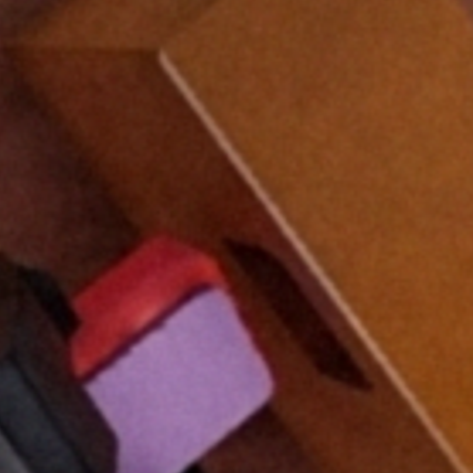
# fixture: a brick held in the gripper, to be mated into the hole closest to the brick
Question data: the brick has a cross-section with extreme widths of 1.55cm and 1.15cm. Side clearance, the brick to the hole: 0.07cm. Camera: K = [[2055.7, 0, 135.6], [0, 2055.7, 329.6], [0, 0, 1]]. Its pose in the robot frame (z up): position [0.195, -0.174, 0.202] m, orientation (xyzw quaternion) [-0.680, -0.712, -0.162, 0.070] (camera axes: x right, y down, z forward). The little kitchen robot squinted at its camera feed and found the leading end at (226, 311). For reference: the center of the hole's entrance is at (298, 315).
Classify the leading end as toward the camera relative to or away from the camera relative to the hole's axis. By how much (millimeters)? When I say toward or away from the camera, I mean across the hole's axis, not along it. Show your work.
Leading end at (226, 311), hole at (298, 315)
Gap along the axis ≈ 3.6 mm
Pushed straight in, it lands at (255, 286)
Its miss has a component of 12.8 px away from the camera
Scale that way ≈ 2.46 px/mm
Offset = 12.8 / 2.46 = 5.2 mm
Answer: 5.2 mm away
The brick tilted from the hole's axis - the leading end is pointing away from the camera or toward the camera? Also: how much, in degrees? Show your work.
Leading end at (226, 311)
10 mm back along its center line: (144, 378)
If it were straight, that would be at (145, 382)
The difference has a component of 1.4 px toward the camera
At about 1.66 px/mm, that's 1.4 / 1.66 = 0.8 mm
Its back end leans asin(0.8 / 10) = 5° that way, so its leading end points away from the camera
Answer: 5° away
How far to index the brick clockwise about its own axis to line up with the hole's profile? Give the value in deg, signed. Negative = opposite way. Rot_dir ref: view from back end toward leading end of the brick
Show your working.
Across its leading end, its midline runs from (191, 247) to (260, 373)
Matched to the hole, that would run from (181, 243) to (270, 377)
So it's rolled about 14° clockwise
Answer: -14
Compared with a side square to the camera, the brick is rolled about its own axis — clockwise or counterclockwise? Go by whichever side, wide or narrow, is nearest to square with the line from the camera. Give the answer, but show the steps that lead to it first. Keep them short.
Across its leading end, its midline runs from (191, 247) to (260, 373)
Square to the camera, that would run from (173, 246) to (279, 377)
So it's rolled about 33° clockwise
Answer: Clockwise
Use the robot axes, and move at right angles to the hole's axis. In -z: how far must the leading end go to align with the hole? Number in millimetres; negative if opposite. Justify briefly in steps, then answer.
Move down in the image ≈ 4.5 mm, along [0.70, 0.63, 0.34]
Move away from the camera ≈ -5.2 mm, along [0.26, 0.23, -0.94]
z: 4.5 × 0.34 + -5.2 × -0.94 = 6.4 mm
Answer: -6.4
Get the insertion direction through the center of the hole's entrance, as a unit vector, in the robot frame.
[-0.67, 0.74, 0.00]
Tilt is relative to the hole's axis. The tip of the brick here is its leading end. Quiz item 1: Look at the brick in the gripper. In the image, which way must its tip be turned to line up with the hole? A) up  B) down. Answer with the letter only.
A
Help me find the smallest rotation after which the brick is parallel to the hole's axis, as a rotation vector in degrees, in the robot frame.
[3, 3, 3]
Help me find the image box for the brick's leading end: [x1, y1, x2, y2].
[161, 235, 284, 382]
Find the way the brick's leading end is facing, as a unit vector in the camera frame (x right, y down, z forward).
[0.76, -0.61, 0.24]
